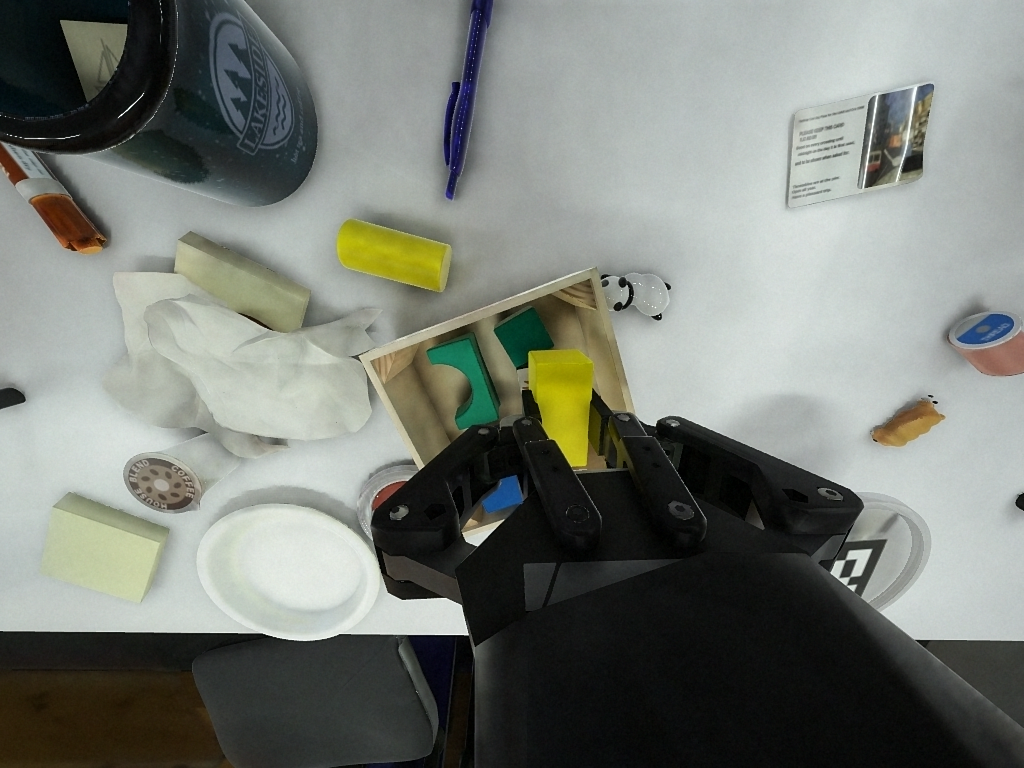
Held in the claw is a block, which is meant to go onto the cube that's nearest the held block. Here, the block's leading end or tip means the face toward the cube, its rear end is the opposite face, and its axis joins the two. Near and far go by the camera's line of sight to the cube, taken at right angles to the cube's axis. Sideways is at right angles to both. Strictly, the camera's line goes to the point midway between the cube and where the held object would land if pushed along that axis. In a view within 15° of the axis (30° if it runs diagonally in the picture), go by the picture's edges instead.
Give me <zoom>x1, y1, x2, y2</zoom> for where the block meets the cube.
<zoom>500, 320, 650, 470</zoom>
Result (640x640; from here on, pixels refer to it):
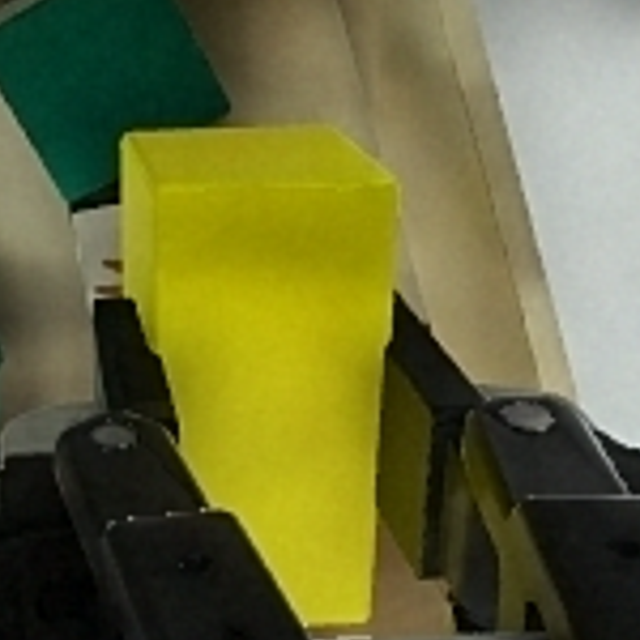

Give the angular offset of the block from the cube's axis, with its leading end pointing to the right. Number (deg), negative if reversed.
+1

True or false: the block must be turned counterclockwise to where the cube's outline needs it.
True

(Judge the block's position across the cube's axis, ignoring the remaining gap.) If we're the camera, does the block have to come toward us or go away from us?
toward us

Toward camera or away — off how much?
3 mm away from the camera.

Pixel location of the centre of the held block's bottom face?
(224,332)

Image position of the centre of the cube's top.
(184,286)

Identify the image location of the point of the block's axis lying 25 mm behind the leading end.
(256,408)

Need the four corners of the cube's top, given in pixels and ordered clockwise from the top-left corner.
(68,210), (268,171), (295,358), (104,395)

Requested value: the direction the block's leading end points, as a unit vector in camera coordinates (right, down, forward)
[-0.03, -0.33, 0.94]

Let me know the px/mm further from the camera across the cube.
6.1

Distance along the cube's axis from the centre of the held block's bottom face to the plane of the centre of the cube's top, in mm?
17 mm

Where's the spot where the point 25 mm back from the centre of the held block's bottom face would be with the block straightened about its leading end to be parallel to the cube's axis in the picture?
(257,401)

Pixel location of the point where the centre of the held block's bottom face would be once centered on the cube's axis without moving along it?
(200,323)

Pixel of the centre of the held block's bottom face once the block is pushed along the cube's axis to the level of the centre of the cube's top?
(205,294)

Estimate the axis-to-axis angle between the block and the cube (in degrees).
2 degrees

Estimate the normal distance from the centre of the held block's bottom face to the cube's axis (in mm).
4 mm
